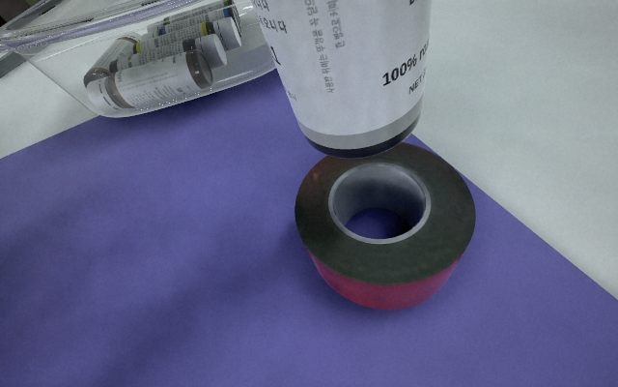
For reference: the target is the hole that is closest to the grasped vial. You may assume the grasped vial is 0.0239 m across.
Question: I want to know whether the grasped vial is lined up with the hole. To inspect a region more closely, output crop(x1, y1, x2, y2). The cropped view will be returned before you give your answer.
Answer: crop(170, 0, 530, 360)
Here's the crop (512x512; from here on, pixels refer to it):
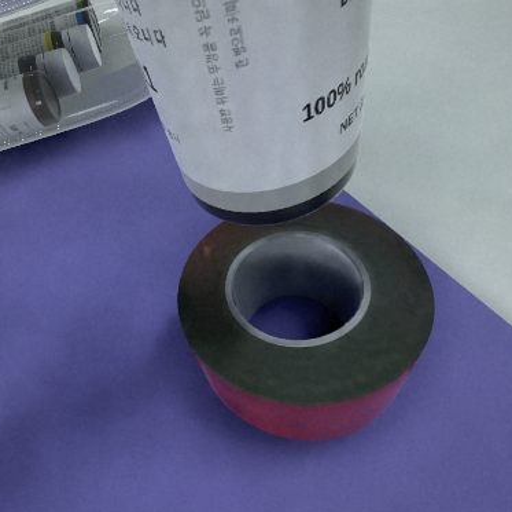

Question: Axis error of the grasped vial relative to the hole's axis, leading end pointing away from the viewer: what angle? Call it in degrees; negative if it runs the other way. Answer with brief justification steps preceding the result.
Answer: If it were straight, the grasped vial would be seen about 51° from end-on
It's seen about 50° from end-on
Its back end leans 51 - 50 = 1° toward the viewer, so its leading end points away from the viewer
=> 1

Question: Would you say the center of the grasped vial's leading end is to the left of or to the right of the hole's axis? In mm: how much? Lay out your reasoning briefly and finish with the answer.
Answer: Leading end at [268, 168], hole at [294, 282]
Gap along the axis ≈ 32.7 mm
Pushed straight in, it lands at [275, 293]
Its miss has a component of 19.0 px to the left
Scale that way ≈ 4.84 px/mm
Offset = 19.0 / 4.84 = 3.9 mm
=> Left, 3.9 mm
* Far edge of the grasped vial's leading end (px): [269, 118]
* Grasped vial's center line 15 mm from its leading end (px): [253, 64]
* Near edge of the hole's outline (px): [296, 339]
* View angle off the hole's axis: 35°
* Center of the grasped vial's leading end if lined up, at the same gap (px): [296, 153]
